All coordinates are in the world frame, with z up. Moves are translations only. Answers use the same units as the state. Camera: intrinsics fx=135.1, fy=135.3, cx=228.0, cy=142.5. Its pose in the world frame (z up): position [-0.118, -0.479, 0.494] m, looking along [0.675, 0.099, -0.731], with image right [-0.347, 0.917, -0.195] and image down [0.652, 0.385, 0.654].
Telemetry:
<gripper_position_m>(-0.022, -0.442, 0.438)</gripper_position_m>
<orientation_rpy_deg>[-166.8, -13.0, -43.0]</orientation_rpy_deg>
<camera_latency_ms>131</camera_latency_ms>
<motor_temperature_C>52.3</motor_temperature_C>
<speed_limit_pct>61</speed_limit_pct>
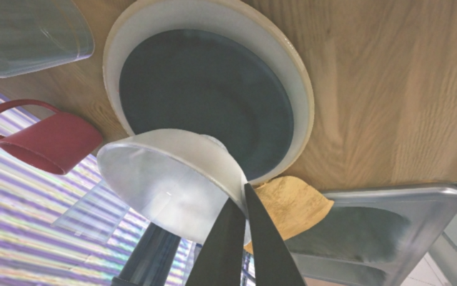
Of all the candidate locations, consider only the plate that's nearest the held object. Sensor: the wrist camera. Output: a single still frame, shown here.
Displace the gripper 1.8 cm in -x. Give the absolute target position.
(-0.040, -0.442, 0.438)
